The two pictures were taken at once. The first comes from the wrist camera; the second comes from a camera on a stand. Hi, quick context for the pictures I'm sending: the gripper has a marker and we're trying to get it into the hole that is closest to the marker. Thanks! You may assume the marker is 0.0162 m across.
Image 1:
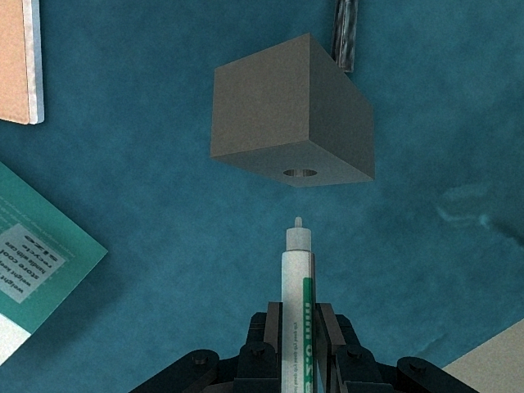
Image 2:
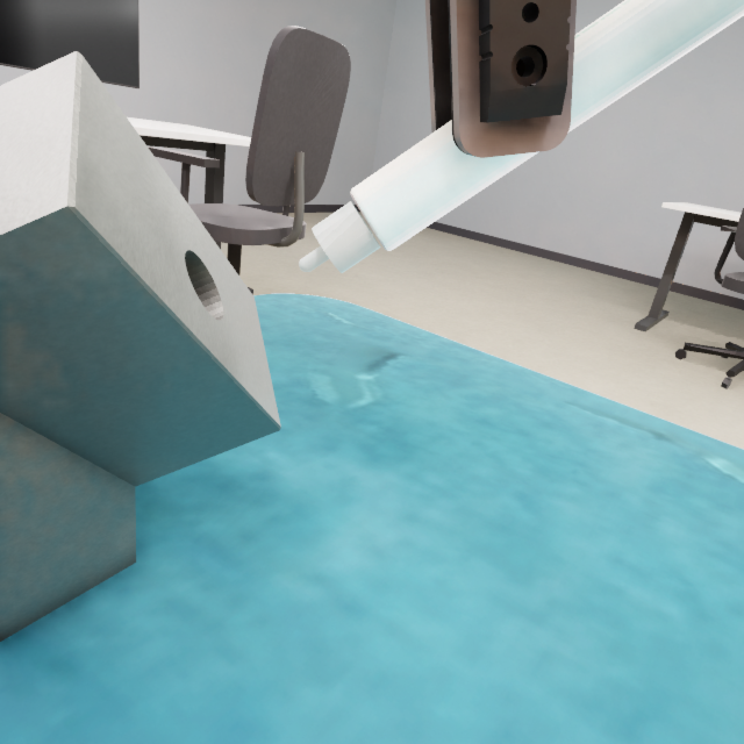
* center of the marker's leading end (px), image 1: x=298, y=216
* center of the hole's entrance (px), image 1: x=300, y=173
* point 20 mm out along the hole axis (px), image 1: x=299, y=212
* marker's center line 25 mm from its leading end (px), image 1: x=298, y=265
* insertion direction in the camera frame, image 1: [0.03, -0.99, 0.15]
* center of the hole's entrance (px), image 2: x=205, y=285
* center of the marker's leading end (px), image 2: x=300, y=268
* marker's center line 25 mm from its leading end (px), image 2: x=391, y=207
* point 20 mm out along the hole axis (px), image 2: x=284, y=252
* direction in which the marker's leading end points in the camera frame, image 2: [-0.84, 0.53, 0.15]
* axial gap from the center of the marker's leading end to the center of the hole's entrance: 22 mm
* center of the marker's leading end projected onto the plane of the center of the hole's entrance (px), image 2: x=214, y=304
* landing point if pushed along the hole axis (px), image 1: x=299, y=175

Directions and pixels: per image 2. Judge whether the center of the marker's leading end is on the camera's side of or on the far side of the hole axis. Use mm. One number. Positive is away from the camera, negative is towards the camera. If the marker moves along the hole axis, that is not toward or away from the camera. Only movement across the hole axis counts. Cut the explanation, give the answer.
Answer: 1

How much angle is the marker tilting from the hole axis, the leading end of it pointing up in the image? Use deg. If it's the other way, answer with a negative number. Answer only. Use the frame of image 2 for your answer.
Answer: -11

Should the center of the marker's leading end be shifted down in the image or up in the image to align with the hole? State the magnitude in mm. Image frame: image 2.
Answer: 5 mm up

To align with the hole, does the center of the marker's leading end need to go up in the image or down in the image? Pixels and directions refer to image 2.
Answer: up

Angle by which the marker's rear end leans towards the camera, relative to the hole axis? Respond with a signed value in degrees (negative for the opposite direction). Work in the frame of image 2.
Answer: 2

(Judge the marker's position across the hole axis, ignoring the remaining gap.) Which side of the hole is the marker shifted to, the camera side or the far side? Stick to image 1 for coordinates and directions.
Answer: The far side, 5 mm.
